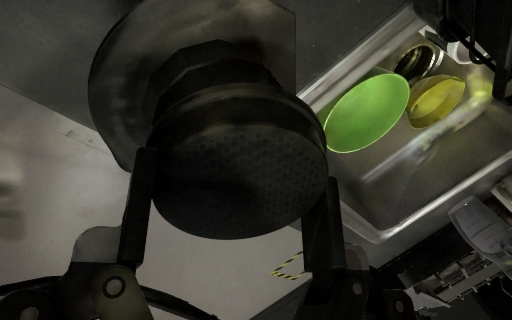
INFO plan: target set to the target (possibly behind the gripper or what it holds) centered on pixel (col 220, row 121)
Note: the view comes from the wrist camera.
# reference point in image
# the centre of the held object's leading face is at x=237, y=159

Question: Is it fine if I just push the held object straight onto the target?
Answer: No. Swing the held object's rear end 11 degrees to the right and 6 degrees further from the camera, pivoting on its leading end. Shift the held object 3.8 mm nearer to the camera. Then push it straight on.

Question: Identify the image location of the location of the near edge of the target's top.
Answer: x=193, y=64

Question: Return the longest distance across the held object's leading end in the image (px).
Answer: 180 px

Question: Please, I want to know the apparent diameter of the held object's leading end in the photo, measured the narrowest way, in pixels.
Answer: 130 px

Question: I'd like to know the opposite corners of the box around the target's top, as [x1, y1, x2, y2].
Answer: [147, 57, 283, 170]

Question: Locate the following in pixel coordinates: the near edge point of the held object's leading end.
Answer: x=204, y=87

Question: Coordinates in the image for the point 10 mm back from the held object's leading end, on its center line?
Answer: x=240, y=177

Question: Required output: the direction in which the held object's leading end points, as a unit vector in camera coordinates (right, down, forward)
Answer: [-0.16, -0.70, 0.70]

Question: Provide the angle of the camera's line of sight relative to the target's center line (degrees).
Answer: 43 degrees

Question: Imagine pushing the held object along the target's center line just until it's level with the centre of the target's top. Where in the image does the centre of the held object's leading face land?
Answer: x=222, y=127

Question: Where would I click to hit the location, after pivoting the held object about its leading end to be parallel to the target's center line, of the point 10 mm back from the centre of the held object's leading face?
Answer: x=245, y=176
